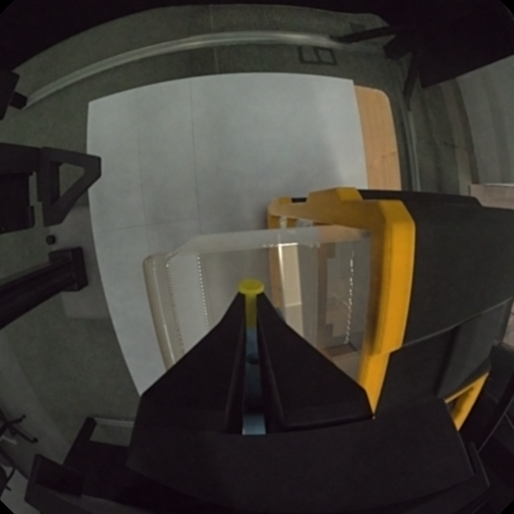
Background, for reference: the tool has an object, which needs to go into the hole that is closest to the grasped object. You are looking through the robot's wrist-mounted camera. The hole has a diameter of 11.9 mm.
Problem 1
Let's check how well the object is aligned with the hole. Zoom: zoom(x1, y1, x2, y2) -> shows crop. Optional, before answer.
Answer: zoom(190, 270, 320, 400)
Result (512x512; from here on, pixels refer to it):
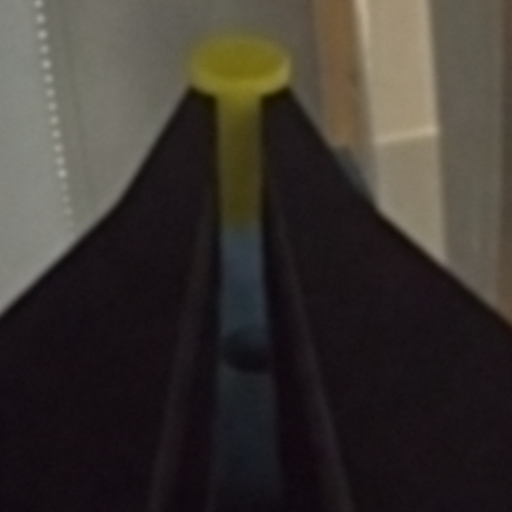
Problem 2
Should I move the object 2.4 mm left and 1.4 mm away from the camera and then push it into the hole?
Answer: No. That move goes the wrong way. Tilt the object's tail end 4 deg left and 10 deg away from the camera, pivoting on its leading end. Shift the object 2.4 mm right and 1.4 mm away from the camera. Then guide it straight in.
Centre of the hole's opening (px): (260, 348)
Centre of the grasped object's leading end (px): (234, 221)
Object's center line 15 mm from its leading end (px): (237, 122)
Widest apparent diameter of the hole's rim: 85 px
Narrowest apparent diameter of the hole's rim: 49 px
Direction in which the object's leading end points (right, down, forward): [-0.03, 0.93, 0.37]
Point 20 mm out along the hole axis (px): (253, 224)
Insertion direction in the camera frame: [0.04, 0.98, 0.20]
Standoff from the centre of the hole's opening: 21.4 mm
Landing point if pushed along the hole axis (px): (243, 355)
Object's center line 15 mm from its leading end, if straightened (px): (228, 113)
